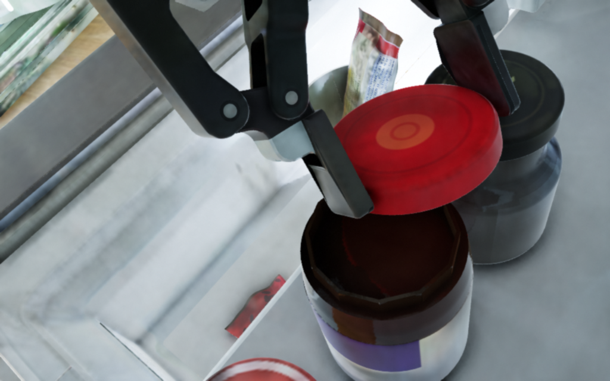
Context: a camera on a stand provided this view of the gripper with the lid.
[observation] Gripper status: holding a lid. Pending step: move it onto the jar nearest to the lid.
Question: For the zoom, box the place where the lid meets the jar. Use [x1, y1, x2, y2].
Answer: [260, 50, 580, 370]
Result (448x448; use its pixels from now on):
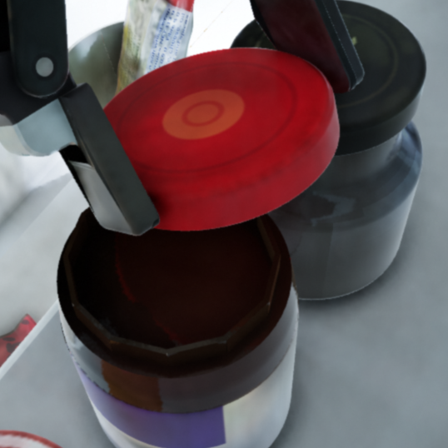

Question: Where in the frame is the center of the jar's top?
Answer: (168, 254)

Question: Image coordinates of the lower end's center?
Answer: (211, 146)

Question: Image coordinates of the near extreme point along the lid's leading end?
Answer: (217, 229)

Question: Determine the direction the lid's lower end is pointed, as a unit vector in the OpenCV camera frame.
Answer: [0.33, 0.74, 0.59]

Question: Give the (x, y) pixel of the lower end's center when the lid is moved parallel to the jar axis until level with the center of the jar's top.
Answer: (213, 185)

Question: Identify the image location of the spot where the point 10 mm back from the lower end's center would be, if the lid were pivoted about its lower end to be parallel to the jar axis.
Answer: (210, 121)

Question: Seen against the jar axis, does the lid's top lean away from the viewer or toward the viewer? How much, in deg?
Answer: away, 13 degrees

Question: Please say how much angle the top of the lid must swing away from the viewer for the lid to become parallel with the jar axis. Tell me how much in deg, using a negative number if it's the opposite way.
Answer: -13

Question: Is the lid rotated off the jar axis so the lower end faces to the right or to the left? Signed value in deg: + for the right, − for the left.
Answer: 9

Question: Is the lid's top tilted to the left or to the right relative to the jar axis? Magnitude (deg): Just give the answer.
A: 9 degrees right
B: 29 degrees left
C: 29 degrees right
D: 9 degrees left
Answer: D

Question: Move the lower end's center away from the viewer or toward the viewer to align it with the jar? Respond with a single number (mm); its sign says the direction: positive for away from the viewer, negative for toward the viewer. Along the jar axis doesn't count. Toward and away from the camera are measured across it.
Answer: -22.0

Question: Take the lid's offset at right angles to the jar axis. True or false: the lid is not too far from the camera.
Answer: False

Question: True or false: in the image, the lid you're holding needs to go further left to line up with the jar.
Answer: True

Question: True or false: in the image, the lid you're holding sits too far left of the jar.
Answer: False
